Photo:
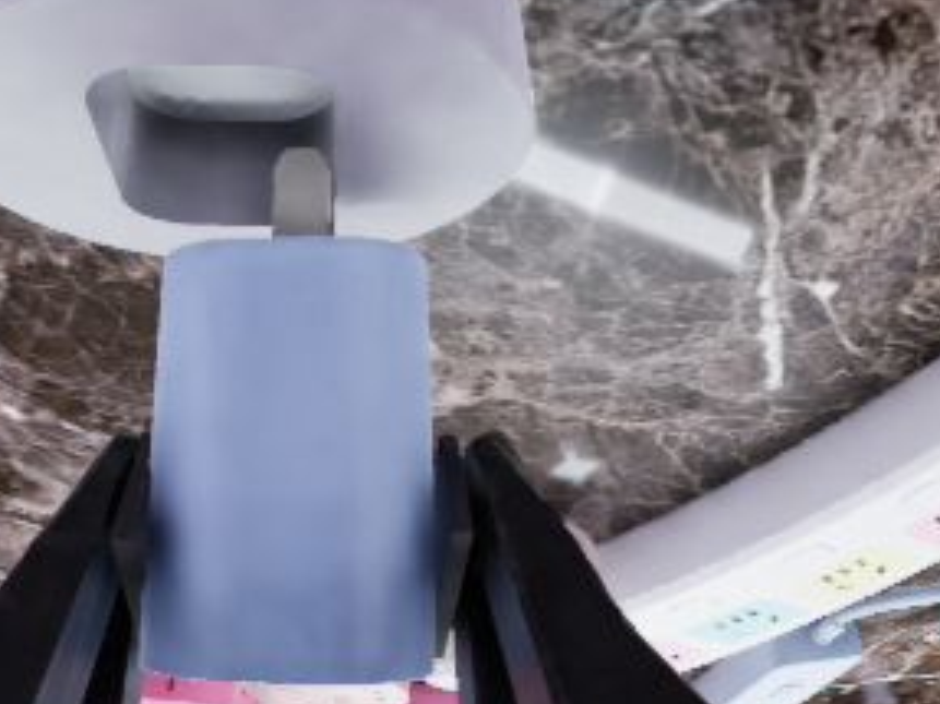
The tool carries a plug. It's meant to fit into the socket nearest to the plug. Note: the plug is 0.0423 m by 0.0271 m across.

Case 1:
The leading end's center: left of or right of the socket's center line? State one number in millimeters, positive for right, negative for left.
+10.5
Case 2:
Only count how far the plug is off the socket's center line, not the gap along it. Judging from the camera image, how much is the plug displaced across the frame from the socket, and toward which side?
10.5 mm toward the right
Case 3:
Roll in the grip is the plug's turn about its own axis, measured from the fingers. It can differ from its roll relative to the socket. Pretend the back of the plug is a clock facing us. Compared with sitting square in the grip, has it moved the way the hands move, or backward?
It has moved backward, 5.3°.
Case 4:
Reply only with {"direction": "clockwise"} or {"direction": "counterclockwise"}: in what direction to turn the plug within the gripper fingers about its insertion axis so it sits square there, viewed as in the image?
{"direction": "clockwise"}
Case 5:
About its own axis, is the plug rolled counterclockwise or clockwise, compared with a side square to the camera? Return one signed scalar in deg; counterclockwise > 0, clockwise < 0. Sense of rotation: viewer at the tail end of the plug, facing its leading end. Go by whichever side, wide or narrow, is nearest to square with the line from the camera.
+5.0
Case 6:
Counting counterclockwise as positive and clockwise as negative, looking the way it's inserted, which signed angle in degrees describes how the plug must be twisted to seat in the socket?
-5.5°
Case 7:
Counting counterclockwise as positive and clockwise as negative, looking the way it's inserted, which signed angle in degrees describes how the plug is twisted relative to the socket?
5.5°
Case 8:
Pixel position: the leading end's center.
[306, 171]
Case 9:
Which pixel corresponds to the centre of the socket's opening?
[221, 159]
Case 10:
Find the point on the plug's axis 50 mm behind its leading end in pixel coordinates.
[299, 591]
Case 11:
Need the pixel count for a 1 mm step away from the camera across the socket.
3.5
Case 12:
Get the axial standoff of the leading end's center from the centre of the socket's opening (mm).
1.5 mm
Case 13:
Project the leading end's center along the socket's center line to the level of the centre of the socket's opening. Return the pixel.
[306, 161]
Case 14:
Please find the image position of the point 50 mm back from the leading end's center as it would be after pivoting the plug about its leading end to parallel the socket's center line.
[304, 591]
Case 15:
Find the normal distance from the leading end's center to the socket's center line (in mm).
10.5 mm
